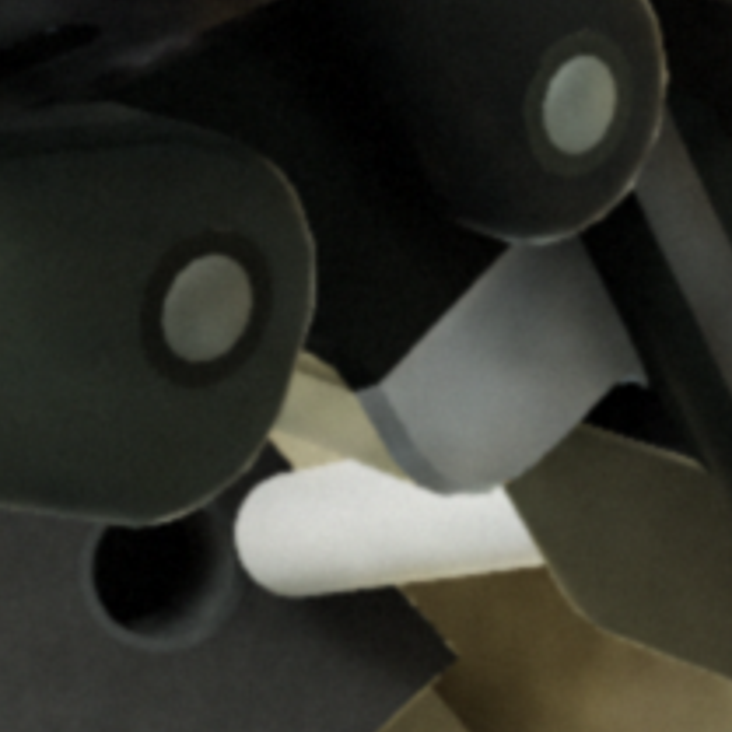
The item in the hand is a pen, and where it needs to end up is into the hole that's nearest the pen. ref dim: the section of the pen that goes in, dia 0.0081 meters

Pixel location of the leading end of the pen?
x=287, y=536
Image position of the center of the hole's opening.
x=164, y=568
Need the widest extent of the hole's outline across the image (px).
144 px
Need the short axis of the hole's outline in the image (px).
138 px
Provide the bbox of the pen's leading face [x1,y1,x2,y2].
[228, 475, 344, 597]
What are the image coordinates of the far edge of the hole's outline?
x=231, y=588
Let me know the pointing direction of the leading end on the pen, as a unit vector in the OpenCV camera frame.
[-0.56, 0.08, 0.82]
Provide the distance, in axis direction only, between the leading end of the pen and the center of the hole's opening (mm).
3.3 mm
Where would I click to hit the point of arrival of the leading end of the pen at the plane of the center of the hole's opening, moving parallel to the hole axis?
x=272, y=532
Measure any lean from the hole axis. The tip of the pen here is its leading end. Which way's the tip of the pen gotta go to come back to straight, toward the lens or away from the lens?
Away
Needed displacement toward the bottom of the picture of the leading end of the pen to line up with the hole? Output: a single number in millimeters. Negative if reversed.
4.4
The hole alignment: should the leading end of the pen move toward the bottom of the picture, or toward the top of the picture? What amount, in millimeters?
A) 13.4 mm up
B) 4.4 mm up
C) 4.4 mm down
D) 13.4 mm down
C
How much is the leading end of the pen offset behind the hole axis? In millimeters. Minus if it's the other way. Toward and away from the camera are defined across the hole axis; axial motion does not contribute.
6.2
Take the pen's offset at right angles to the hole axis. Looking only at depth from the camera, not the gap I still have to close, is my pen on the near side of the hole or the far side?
It's on the far side.
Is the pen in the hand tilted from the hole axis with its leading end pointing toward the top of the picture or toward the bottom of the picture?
down
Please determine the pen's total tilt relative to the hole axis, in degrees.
10°
